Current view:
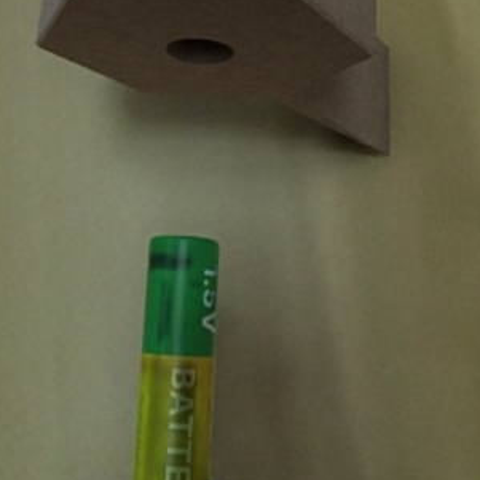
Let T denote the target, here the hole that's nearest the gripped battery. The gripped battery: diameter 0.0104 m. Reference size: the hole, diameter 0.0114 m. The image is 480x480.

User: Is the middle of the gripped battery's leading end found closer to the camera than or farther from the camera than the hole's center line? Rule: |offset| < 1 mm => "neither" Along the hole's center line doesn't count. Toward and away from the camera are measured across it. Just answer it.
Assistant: Closer
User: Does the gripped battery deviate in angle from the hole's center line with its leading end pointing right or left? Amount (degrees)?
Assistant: 1° left
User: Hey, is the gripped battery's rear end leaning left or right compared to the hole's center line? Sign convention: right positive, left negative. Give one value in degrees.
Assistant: 1
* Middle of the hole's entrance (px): [199, 51]
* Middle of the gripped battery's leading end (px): [184, 238]
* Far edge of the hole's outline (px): [198, 63]
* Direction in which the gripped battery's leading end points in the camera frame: [0.05, -0.95, 0.30]
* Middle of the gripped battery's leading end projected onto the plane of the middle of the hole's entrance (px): [199, 45]
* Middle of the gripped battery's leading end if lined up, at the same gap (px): [185, 240]
